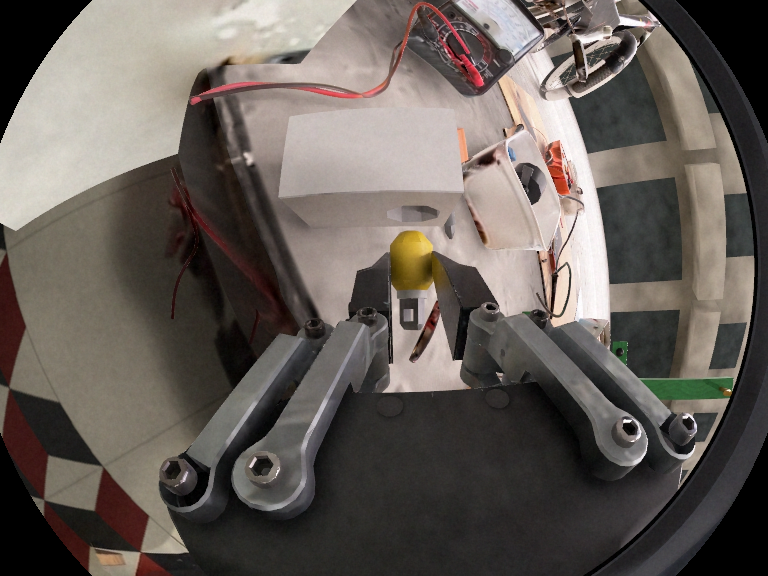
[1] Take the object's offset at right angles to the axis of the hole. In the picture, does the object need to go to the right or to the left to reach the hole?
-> It needs to go to the right.

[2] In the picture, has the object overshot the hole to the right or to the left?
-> It has overshot to the left.
